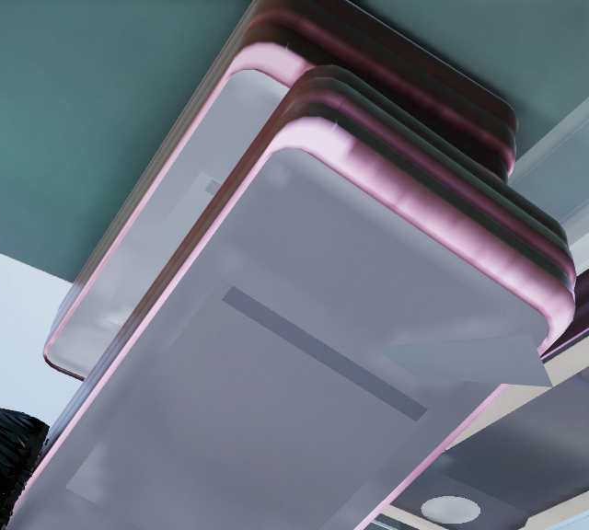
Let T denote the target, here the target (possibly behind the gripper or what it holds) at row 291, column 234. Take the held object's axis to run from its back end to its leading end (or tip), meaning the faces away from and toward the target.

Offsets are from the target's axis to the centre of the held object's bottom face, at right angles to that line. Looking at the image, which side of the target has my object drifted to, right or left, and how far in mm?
Right, 7.1 mm
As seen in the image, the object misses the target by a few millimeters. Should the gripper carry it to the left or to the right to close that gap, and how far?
To the left, 7.1 mm
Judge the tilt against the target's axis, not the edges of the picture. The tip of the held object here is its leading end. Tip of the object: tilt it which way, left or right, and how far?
2° to the right
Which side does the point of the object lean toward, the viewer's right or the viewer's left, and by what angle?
The viewer's left, 2°
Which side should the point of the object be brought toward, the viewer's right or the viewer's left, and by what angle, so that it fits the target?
The viewer's right, 2°
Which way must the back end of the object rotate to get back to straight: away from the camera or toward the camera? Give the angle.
Away from the camera, 21°
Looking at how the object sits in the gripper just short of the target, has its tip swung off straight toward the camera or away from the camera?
Its tip has swung 21° away from the camera.
